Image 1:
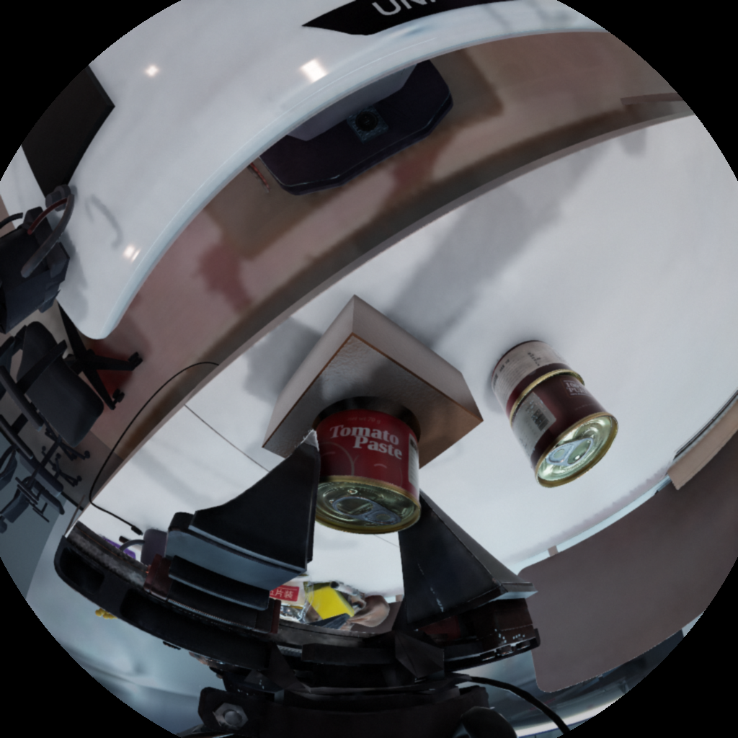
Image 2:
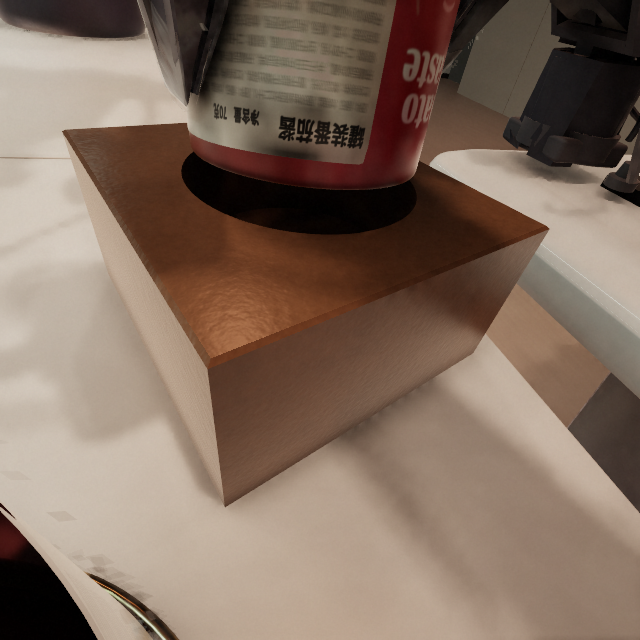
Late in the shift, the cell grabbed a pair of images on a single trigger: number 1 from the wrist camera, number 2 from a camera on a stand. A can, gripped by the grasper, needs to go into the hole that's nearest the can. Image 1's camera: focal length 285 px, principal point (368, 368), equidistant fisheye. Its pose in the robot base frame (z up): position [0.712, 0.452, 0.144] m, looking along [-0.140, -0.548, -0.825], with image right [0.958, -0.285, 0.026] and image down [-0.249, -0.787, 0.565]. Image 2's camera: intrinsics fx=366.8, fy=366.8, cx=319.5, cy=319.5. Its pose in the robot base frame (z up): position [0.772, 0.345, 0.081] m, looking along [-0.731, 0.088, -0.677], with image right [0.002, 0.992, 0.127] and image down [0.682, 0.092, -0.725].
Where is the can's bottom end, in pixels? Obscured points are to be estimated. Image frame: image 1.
(365, 443)
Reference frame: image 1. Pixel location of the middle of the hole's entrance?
(365, 438)
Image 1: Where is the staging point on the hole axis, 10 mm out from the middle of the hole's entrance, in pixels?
(366, 453)
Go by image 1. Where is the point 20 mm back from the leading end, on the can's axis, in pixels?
(361, 477)
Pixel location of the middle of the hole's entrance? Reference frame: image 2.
(303, 174)
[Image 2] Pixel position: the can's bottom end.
(305, 157)
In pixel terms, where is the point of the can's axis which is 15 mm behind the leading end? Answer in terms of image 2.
(312, 83)
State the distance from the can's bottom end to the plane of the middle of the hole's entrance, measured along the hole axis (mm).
4.0
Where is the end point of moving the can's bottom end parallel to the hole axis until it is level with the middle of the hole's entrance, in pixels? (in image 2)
(304, 174)
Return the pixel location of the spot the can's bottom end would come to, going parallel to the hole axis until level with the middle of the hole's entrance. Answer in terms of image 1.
(365, 437)
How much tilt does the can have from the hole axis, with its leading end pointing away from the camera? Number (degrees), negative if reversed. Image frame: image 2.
-7
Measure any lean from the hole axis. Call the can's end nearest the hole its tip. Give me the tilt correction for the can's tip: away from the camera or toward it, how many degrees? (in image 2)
Away from the camera, 7°
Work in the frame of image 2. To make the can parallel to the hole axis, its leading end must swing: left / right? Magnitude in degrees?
1° left
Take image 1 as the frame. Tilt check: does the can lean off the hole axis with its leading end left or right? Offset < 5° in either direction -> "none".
Right
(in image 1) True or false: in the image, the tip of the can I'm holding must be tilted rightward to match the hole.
False
